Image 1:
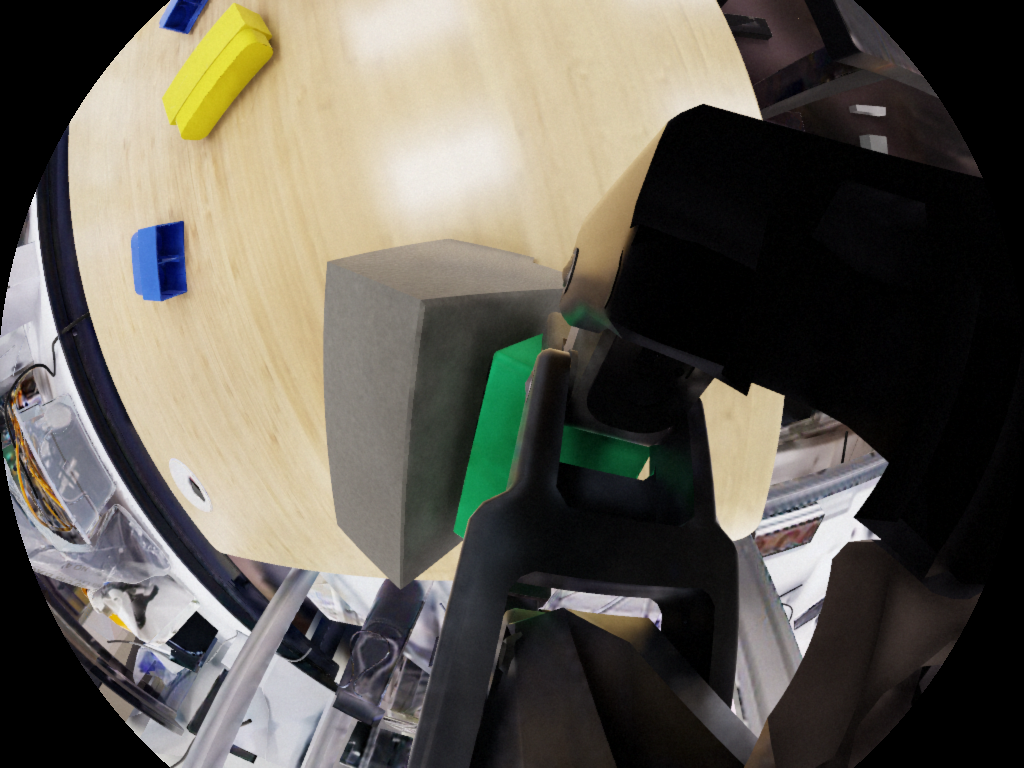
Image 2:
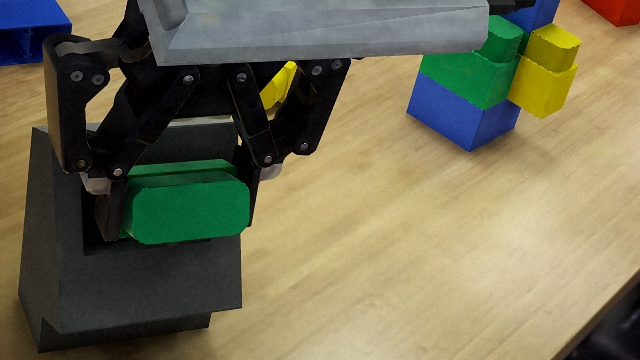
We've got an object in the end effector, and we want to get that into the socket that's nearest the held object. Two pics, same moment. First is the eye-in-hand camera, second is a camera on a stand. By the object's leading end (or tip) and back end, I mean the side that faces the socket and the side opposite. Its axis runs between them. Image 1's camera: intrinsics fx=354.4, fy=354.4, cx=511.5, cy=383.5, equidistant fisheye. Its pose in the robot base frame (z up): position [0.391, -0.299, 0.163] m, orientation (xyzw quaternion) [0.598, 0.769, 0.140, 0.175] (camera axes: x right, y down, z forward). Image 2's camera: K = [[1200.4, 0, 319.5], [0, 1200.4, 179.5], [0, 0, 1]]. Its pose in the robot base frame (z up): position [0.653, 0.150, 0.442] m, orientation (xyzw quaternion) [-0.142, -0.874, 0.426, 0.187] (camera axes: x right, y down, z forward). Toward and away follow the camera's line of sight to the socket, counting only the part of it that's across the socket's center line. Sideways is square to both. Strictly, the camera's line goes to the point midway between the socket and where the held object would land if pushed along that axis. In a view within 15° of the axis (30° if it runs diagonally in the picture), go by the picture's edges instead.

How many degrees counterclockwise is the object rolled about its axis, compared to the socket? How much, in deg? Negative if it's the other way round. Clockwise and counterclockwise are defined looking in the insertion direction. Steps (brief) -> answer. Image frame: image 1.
Across its leading end, its midline runs from (479, 507) to (526, 338)
Matched to the socket, that would run from (479, 507) to (526, 339)
So it's rolled about 0°
Final answer: 0
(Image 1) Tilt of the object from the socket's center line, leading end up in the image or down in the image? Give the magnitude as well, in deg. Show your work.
Leading end at (499, 437)
10 mm back along its center line: (527, 453)
If it were straight, that would be at (526, 453)
The difference has a component of 1.2 px up in the image
At about 3.48 px/mm, that's 1.2 / 3.48 = 0.3 mm
Its back end leans asin(0.3 / 10) = 2° that way, so its leading end points down in the image
Final answer: Down, 2 deg
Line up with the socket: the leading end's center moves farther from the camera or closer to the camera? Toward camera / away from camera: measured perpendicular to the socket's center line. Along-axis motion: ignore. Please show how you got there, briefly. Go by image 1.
Image 1: leading end at (499, 437), socket at (502, 440)
Image 2: leading end at (165, 193), socket at (147, 214)
Let g be the gap along the axis, d the offset away from image 1's camera, and s the offset downward in image 1
s ≈ -0.2 mm
In image 1 it looks -1.4 mm out along the axis: 0.93 g + 0.38 d = -1.4
In image 2 it looks -13.6 mm across the axis (down is positive): 0.99 d - 0.12 s = -13.6
Solving: g = 4.1 mm, d = -13.8 mm
Final answer: Farther
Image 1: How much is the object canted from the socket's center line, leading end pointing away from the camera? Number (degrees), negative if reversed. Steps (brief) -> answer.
Leading end at (499, 437)
10 mm back along its center line: (527, 453)
If it were straight, that would be at (526, 453)
The difference has a component of 0.7 px farther from the camera
At about 1.05 px/mm, that's 0.7 / 1.05 = 0.7 mm
Its back end leans asin(0.7 / 10) = 4° that way, so its leading end points closer to the camera
Final answer: -4
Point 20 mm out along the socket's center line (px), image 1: (552, 469)
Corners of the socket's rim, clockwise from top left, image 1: (490, 359), (555, 338), (510, 486), (454, 531)
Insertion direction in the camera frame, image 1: [-0.80, -0.42, 0.43]
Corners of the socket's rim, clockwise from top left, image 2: (80, 185), (208, 173), (210, 241), (83, 256)
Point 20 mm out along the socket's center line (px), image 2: (160, 220)
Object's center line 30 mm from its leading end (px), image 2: (185, 207)
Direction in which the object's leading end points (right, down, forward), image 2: [-0.44, -0.22, 0.87]
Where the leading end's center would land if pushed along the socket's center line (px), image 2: (162, 192)
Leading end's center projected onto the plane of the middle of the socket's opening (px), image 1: (488, 430)
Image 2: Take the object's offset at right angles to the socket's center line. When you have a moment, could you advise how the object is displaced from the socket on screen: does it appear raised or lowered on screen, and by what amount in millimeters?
Raised, 13.5 mm
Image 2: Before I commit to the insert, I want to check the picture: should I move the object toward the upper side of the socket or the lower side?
Move it toward the lower side in the picture.
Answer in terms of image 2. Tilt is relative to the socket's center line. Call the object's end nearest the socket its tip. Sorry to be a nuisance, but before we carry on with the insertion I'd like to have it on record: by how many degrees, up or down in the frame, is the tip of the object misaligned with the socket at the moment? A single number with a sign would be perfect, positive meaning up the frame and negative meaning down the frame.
+4°
